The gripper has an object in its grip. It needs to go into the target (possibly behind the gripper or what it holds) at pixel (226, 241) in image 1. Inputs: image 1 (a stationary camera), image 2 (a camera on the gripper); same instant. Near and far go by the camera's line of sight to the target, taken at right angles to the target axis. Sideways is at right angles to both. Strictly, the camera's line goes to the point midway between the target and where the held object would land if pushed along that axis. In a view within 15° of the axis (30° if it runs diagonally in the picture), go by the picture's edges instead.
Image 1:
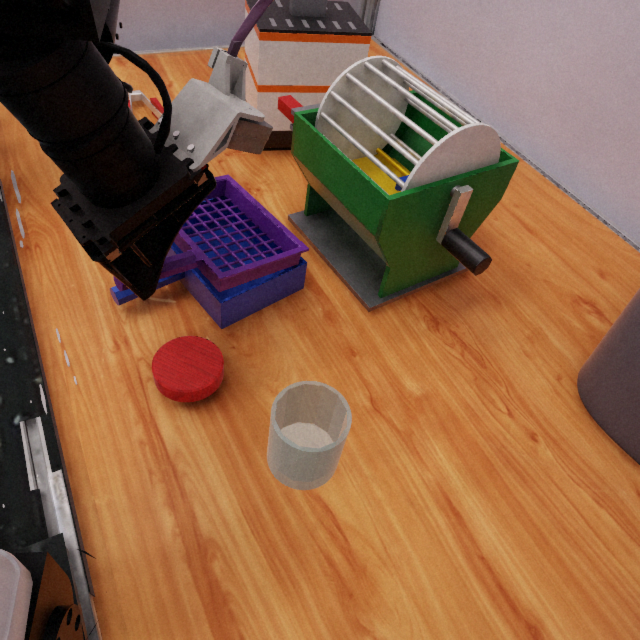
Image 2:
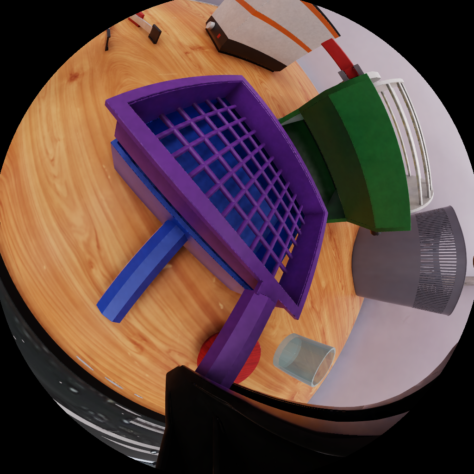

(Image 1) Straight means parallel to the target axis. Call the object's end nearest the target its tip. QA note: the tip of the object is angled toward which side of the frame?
Left
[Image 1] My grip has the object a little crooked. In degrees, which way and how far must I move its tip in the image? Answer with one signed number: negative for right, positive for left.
-7.1°
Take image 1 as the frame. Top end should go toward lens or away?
toward
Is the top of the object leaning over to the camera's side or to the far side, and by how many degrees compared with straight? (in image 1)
To the far side, 3.2 degrees.
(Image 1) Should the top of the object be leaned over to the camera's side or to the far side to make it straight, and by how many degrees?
To the camera's side, 3.2 degrees.
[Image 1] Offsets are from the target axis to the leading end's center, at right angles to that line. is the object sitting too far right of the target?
no
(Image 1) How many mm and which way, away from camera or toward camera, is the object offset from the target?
5.6 mm toward the camera.
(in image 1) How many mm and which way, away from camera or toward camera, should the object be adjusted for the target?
5.6 mm away from the camera.
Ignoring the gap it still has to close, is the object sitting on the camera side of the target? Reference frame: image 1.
Yes
